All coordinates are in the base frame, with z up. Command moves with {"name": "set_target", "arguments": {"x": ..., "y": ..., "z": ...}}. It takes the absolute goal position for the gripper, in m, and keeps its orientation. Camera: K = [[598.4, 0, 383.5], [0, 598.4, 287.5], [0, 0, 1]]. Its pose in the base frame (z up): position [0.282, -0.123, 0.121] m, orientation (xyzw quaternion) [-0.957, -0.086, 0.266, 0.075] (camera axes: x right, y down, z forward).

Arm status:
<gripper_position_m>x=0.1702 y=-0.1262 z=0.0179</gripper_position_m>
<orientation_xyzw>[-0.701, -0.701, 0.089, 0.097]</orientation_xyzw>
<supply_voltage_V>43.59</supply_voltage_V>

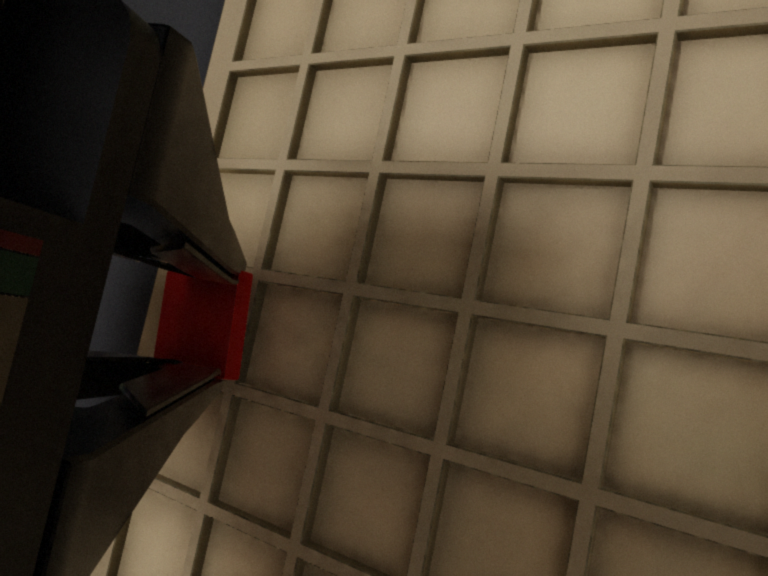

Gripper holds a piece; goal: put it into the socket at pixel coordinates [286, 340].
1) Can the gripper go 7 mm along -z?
{"name": "set_target", "arguments": {"x": 0.1702, "y": -0.1262, "z": 0.0109}}
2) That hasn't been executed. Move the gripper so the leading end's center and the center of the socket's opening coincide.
{"name": "set_target", "arguments": {"x": 0.1869, "y": -0.1261, "z": 0.0082}}
